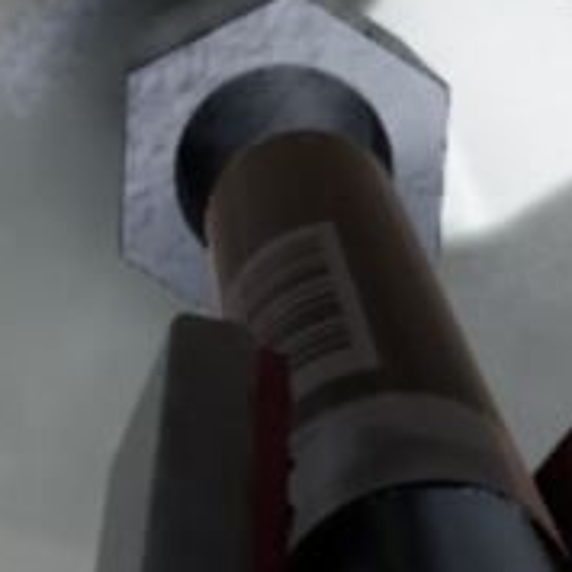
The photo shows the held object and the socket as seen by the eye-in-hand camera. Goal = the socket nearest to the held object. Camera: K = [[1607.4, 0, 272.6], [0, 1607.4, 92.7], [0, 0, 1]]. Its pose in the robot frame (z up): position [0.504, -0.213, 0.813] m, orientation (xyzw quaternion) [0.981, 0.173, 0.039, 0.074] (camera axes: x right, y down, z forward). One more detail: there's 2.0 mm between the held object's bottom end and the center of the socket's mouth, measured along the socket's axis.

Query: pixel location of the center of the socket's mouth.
[284, 173]
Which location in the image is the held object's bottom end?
[301, 213]
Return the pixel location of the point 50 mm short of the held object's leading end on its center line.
[392, 519]
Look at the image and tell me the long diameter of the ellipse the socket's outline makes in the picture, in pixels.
220 px
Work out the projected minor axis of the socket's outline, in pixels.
214 px
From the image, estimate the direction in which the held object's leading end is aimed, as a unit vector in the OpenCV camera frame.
[-0.10, -0.33, 0.94]
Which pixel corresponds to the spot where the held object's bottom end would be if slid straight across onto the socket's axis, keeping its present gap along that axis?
[285, 177]
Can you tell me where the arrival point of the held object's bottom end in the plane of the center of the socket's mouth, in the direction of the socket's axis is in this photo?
[300, 208]
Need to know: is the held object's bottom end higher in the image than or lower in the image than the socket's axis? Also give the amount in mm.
lower, 3.5 mm
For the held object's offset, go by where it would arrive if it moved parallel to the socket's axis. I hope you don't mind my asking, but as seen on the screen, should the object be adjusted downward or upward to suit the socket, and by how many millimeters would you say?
Upward, 3.5 mm
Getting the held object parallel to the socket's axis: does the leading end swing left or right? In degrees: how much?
right, 3°
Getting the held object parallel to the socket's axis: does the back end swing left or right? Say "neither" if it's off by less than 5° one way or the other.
neither
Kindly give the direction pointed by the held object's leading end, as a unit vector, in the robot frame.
[-0.11, 0.15, -0.98]
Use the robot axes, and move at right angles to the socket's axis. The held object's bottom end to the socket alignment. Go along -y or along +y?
+y
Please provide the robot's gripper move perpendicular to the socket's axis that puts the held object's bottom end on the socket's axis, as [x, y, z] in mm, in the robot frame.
[-2.6, 2.8, 0.0]
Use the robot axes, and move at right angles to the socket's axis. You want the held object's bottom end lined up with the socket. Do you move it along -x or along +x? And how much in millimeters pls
-x, 2.6 mm
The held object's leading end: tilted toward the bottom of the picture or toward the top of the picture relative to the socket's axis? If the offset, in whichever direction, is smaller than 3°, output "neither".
up
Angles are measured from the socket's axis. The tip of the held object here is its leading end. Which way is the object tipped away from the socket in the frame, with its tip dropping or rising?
rising
